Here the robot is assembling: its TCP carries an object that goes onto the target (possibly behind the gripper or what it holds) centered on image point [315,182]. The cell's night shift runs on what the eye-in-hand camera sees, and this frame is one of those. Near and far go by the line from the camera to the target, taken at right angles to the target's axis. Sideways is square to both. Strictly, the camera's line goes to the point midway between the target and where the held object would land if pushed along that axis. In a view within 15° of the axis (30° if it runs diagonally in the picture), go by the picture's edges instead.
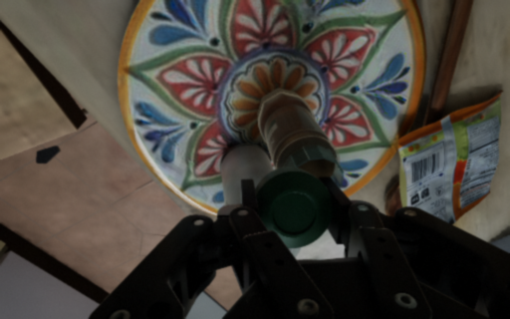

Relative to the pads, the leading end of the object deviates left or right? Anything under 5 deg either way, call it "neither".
neither
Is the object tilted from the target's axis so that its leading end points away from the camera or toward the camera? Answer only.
away
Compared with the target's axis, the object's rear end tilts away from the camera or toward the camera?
toward
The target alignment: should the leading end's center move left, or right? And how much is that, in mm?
right, 18.7 mm
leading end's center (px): (288, 201)
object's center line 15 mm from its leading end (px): (293, 211)
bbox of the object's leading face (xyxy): [252, 166, 323, 235]
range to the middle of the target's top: 17.4 cm
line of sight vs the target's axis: 41 deg
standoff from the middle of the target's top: 10.4 mm
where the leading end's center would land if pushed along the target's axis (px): (284, 190)
